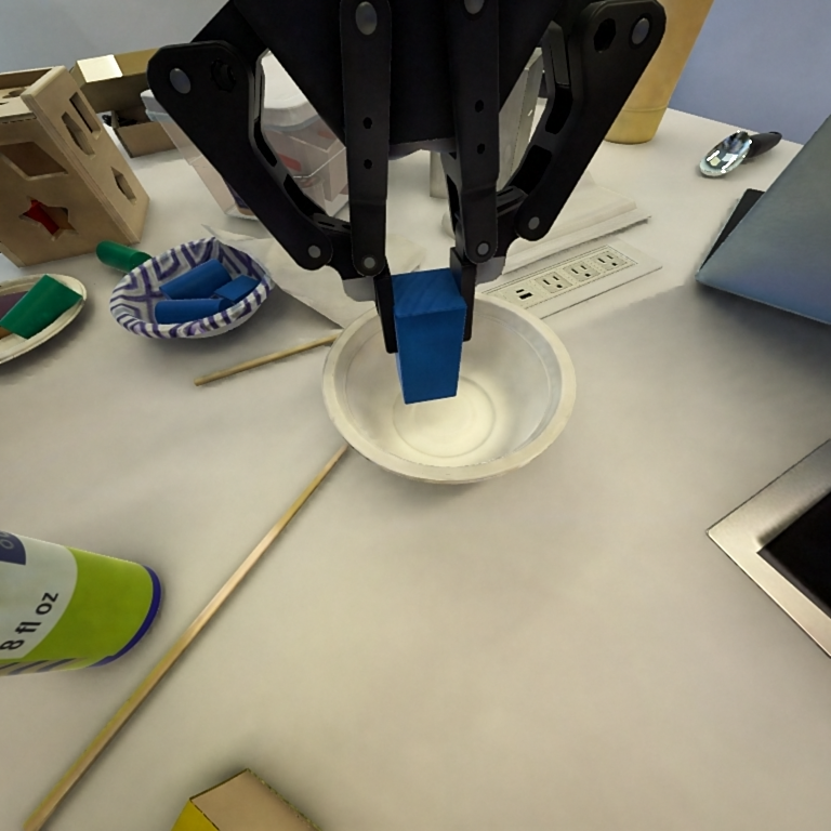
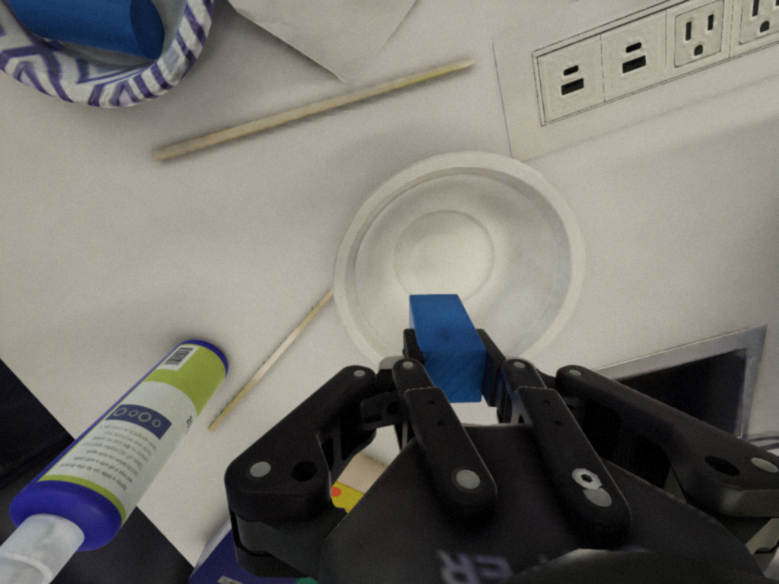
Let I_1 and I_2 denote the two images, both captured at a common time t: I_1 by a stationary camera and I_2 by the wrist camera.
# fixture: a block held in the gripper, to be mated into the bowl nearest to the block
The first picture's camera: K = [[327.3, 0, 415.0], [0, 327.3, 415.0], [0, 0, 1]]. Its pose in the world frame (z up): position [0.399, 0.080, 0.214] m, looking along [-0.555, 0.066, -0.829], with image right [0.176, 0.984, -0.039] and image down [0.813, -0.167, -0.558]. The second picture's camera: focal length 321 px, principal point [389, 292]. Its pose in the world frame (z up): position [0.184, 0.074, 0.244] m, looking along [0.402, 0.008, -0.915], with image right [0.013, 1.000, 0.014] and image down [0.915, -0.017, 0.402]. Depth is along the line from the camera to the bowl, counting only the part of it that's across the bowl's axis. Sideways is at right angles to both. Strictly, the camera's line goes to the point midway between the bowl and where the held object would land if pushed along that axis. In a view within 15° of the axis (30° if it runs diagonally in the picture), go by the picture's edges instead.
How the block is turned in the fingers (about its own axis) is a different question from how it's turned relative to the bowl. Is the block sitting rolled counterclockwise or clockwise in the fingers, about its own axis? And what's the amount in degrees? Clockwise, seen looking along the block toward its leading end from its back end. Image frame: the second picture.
counterclockwise, 1°
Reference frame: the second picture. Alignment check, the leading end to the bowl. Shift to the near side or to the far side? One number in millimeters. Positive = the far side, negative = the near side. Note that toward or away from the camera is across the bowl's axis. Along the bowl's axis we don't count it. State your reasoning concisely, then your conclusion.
The second picture: leading end at [432, 315], bowl at [458, 286]
The first picture: leading end at [425, 381], bowl at [446, 364]
Let g be the gap along the axis, d the offset away from the second picture's camera, and s the offset to the right in the second picture
s ≈ -21.2 mm
In the second picture it looks 8.5 mm out along the axis: 0.44 g + 0.89 d + 0.11 s = 8.5
In the first picture it looks -9.8 mm out along the axis: 0.68 g - 0.58 d + 0.46 s = -9.8
Solving: g = 7.3 mm, d = 8.6 mm
Answer: -8.6
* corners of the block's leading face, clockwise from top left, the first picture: [396, 366], [445, 359], [457, 396], [404, 405]
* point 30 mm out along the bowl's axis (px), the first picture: [448, 327]
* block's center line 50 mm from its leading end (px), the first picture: [424, 309]
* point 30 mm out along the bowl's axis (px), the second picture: [469, 308]
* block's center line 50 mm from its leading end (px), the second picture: [447, 363]
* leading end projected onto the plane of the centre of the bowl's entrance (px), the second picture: [431, 310]
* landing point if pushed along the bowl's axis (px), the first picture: [425, 388]
